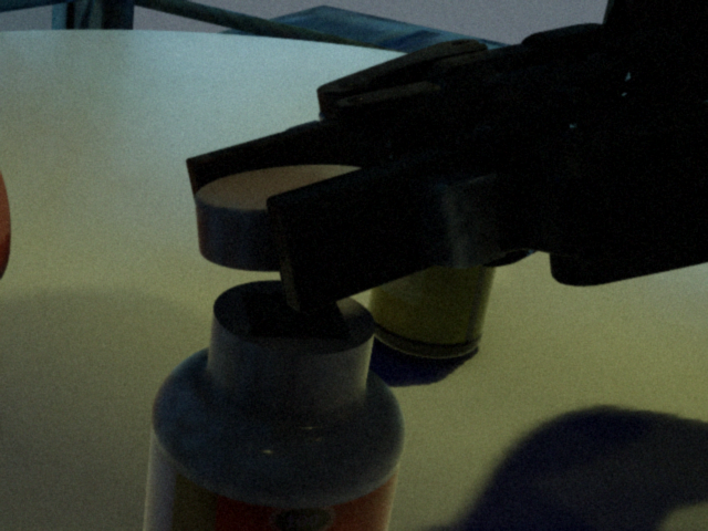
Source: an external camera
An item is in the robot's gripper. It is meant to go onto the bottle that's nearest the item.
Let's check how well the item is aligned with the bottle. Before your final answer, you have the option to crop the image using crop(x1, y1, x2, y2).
crop(70, 130, 430, 490)
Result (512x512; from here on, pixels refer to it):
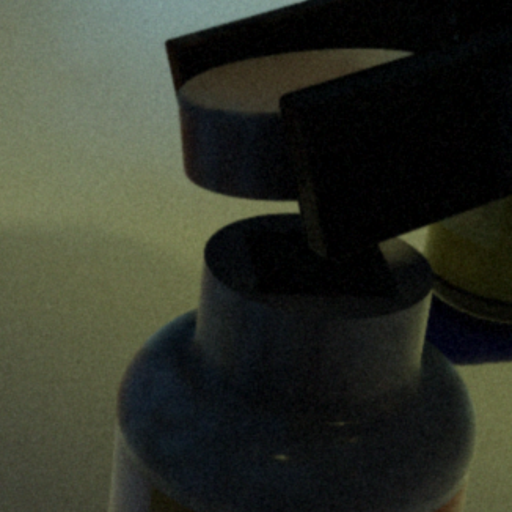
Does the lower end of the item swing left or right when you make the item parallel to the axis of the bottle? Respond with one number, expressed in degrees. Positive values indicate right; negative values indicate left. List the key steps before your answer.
Lower end at (322, 159)
10 mm back along its center line: (317, 92)
If it were straight, that would be at (331, 95)
The difference has a component of 14.4 px left
At about 6.99 px/mm, that's 14.4 / 6.99 = 2.1 mm
Its rear end leans asin(2.1 / 10) = 12° that way, so its lower end points right
Answer: -12
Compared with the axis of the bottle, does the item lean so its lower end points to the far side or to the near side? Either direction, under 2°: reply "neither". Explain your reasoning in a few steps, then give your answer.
If it were straight, the item would be seen about 68° from end-on
It's seen about 74° from end-on
Its rear end leans 74 - 68 = 6° to the far side, so its lower end points to the near side
Answer: Near side
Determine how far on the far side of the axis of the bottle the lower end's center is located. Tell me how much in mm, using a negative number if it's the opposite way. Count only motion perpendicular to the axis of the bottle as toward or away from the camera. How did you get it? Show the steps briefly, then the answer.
Lower end at (322, 159), bottle at (319, 262)
Gap along the axis ≈ 16.5 mm
Pushed straight on, it lands at (308, 261)
Its miss has a component of 0.4 px to the near side
Scale that way ≈ 2.93 px/mm
Offset = 0.4 / 2.93 = 0.1 mm
Answer: -0.1
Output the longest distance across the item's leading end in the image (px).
275 px
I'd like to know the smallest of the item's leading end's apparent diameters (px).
77 px
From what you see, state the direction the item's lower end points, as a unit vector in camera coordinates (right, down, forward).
[0.06, 0.95, 0.30]
